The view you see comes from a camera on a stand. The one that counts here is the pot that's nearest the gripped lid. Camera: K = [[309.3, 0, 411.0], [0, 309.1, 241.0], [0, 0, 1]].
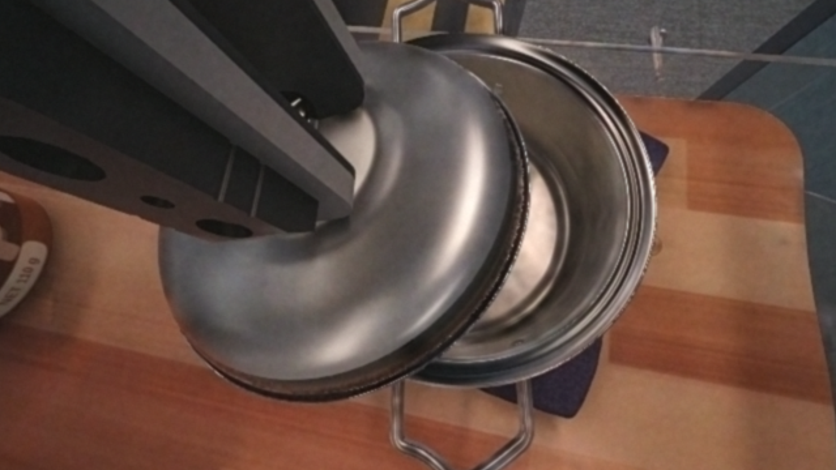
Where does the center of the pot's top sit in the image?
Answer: (453,188)

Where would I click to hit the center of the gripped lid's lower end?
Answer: (328,190)

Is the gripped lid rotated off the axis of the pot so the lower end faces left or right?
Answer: Right

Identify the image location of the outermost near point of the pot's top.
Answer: (531,369)

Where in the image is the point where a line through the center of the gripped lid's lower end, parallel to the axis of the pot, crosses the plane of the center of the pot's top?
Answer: (342,206)

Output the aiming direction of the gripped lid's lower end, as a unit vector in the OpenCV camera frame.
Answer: [0.23, 0.35, 0.91]

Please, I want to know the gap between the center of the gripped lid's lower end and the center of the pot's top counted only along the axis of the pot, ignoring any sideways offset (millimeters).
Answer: 10.9 mm

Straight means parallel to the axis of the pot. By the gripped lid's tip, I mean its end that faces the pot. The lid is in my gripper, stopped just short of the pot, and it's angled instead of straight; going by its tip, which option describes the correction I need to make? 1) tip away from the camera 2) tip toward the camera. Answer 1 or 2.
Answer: 1
